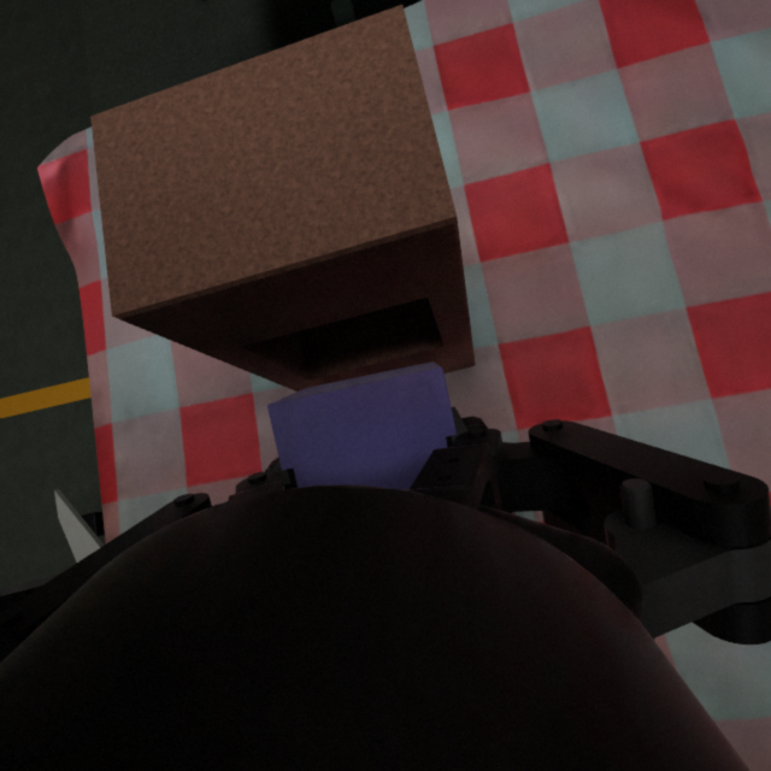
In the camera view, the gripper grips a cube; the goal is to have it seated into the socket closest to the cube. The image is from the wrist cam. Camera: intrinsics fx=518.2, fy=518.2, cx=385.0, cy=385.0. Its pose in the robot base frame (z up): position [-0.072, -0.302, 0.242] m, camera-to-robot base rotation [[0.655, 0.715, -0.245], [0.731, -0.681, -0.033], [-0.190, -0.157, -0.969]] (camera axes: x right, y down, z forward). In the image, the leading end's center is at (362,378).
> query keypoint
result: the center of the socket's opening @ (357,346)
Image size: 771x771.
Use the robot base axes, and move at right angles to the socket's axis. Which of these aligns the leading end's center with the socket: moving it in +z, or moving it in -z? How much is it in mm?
+z, 4 mm
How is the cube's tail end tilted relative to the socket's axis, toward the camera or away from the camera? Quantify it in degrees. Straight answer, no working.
Away, 14.8°
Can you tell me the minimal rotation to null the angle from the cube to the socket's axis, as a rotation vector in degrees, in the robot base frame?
[-7, -13, 2]
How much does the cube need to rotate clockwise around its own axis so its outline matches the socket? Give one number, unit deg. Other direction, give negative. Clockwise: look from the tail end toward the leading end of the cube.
-5.3
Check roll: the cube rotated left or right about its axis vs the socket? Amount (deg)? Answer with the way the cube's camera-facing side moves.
Right, 5.3°
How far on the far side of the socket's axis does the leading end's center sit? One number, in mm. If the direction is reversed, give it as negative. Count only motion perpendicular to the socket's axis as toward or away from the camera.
4
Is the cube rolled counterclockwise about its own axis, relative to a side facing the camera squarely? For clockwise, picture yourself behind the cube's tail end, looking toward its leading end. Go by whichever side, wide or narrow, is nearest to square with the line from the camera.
Yes
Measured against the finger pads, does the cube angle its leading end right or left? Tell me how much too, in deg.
0.0°
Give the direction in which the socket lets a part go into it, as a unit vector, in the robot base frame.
[-0.87, 0.50, 0.00]
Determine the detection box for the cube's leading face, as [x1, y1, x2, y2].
[266, 360, 442, 403]
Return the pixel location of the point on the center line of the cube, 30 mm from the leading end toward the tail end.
(381,467)
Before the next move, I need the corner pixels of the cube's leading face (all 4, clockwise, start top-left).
(266,403), (304,388), (434,360), (442,365)
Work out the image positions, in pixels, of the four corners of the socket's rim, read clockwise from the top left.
(241,346), (427,296), (444,346), (308,380)
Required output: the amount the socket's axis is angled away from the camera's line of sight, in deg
73.9°
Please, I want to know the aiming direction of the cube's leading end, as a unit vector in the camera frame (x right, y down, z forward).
[-0.21, -0.98, -0.06]
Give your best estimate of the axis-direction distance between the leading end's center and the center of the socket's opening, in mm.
10 mm
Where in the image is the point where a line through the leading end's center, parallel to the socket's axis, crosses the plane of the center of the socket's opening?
(356,350)
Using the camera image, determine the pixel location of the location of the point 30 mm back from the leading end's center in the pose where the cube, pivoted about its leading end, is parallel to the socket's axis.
(380,469)
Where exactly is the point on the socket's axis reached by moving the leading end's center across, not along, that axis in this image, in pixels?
(362,375)
